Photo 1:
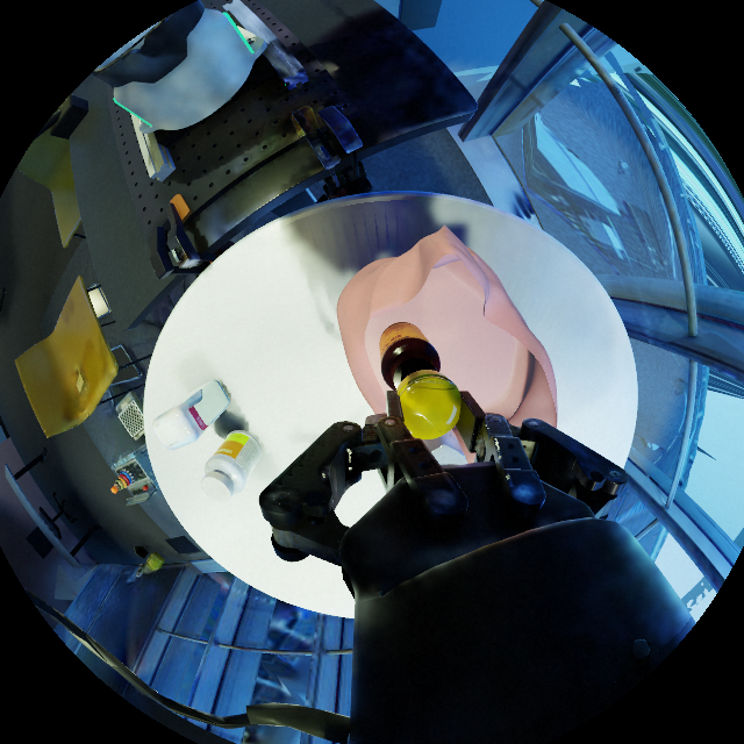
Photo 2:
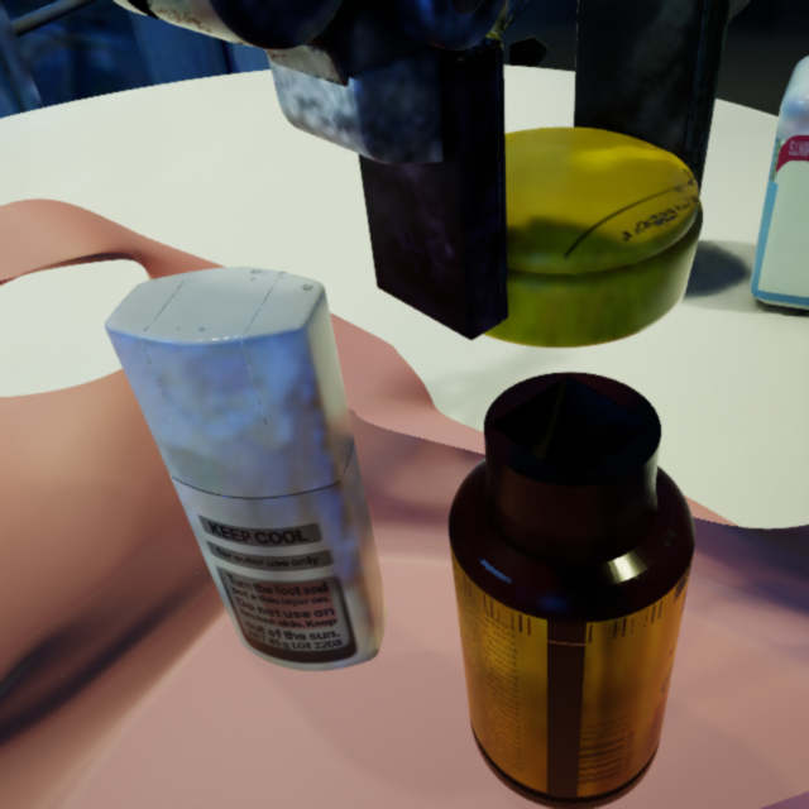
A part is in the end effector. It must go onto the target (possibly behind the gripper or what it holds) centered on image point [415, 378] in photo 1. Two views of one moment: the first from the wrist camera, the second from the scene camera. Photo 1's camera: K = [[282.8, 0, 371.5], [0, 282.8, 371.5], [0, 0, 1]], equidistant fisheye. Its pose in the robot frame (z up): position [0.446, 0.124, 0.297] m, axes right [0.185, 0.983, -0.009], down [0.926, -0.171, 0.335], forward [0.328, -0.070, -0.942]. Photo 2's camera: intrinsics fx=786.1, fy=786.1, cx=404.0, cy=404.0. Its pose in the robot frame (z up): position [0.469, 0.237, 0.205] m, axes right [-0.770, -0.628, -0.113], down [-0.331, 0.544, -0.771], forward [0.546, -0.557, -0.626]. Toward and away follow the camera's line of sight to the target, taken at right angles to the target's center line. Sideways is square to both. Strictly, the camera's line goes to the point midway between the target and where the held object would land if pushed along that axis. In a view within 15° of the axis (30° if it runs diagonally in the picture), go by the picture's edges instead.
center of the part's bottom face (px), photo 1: (425, 401)
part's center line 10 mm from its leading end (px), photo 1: (428, 407)
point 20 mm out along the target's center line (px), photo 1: (419, 389)
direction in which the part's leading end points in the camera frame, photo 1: [-0.01, -0.27, 0.96]
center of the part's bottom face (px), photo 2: (554, 267)
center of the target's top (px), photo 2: (570, 424)
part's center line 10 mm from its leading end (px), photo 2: (557, 210)
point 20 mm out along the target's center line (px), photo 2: (572, 333)
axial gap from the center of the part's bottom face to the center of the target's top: 32.5 mm
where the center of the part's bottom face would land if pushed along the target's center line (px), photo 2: (553, 423)
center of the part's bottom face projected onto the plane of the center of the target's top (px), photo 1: (418, 381)
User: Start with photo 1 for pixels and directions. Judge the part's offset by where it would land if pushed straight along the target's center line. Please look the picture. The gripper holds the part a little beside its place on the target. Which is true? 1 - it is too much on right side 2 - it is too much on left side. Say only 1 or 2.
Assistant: 1
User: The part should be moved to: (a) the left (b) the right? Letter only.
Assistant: a
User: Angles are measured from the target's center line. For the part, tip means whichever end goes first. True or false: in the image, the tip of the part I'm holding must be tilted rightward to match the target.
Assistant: True
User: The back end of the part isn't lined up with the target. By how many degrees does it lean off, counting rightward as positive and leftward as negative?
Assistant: +3°
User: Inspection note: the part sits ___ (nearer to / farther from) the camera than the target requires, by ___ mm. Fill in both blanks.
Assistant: Farther from, 3.0 mm
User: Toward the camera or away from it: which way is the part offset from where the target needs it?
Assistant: Away
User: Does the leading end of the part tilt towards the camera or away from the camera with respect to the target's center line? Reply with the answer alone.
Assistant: away
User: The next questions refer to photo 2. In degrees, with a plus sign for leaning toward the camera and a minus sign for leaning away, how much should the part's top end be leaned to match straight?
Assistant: -4°
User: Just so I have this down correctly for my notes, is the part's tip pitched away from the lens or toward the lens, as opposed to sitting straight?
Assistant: Away
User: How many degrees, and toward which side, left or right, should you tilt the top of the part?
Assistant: 2 degrees, left
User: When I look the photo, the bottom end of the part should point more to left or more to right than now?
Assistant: right
